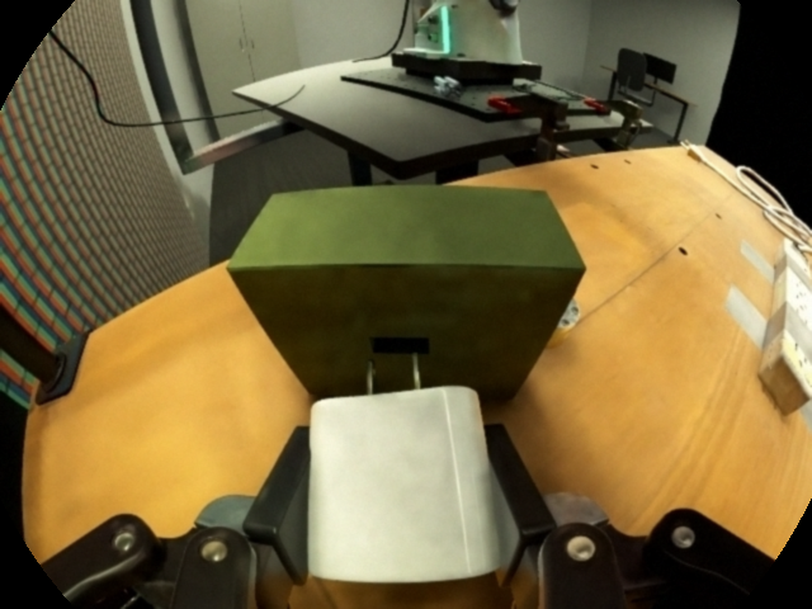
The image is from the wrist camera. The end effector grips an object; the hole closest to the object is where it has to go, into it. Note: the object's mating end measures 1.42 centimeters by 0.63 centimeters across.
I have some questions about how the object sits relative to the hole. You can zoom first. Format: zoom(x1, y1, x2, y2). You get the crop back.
zoom(220, 320, 490, 590)
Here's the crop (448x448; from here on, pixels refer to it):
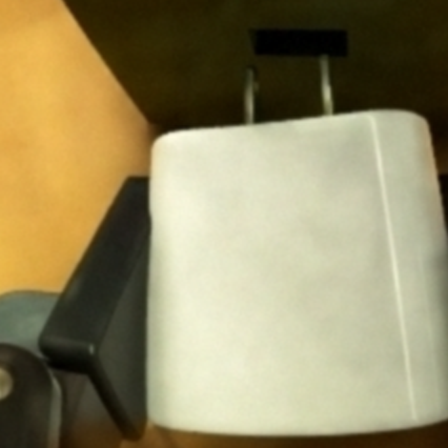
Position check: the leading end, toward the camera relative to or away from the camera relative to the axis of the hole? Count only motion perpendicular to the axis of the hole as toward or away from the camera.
Away
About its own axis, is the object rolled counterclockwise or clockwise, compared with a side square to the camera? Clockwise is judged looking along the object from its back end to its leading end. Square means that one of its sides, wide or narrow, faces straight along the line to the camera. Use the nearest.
Counterclockwise
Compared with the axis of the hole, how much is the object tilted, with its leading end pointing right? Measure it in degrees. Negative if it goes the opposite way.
-7
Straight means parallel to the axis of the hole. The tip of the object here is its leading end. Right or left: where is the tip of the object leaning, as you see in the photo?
left
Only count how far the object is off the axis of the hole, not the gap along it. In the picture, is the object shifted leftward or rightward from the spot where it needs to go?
It's shifted leftward.
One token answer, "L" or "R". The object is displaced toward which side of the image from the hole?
L
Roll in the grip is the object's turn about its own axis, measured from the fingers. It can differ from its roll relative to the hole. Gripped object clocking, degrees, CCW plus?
+8°
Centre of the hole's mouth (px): (299,43)
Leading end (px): (288,64)
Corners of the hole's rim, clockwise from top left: (247,28), (348,30), (347,57), (254,55)
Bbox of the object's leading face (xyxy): [244, 50, 331, 76]
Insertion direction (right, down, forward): [0.05, -0.77, 0.64]
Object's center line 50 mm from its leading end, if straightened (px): (264,366)
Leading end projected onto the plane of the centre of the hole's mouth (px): (289,56)
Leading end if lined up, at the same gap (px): (298,51)
